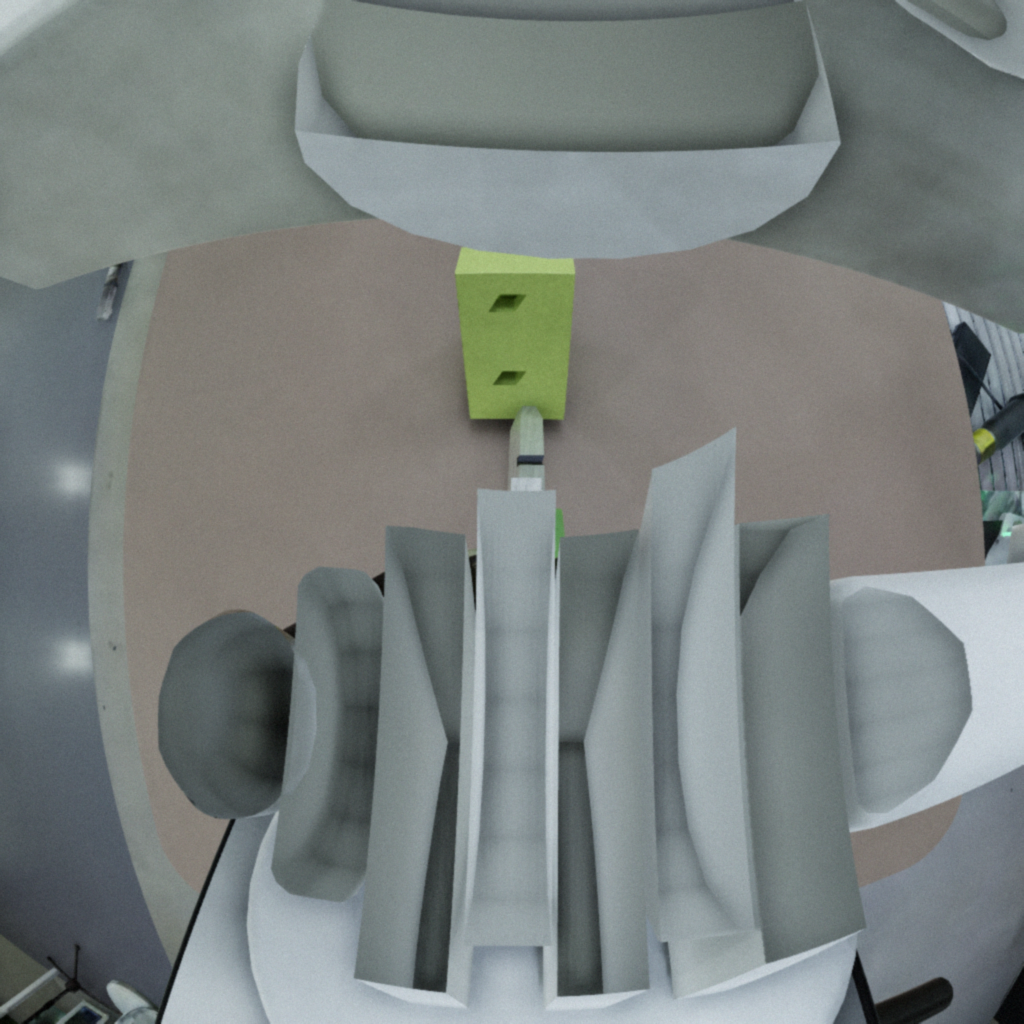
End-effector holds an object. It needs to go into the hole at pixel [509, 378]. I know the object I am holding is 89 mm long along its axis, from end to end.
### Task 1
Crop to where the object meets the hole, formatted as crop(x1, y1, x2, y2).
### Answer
crop(440, 360, 600, 520)
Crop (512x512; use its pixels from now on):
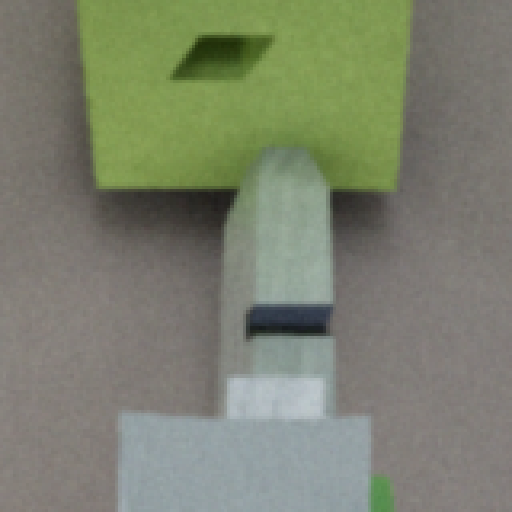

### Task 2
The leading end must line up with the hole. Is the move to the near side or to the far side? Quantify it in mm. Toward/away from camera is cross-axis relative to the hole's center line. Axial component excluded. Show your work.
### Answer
Leading end at (276, 157), hole at (221, 58)
Gap along the axis ≈ 0.9 mm
Pushed straight in, it lands at (276, 153)
Its miss has a component of 92.9 px to the far side
Scale that way ≈ 4.99 px/mm
Offset = 92.9 / 4.99 = 18.6 mm
So: near side, 18.6 mm

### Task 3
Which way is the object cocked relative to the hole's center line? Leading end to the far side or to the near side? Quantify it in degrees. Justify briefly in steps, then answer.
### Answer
If it were straight, the object would be seen about 44° from end-on
It's seen about 37° from end-on
Its back end leans 44 - 37 = 7° to the near side, so its leading end points to the far side
So: far side, 7 degrees
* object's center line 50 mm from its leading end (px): (275, 389)
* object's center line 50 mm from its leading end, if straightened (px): (272, 420)
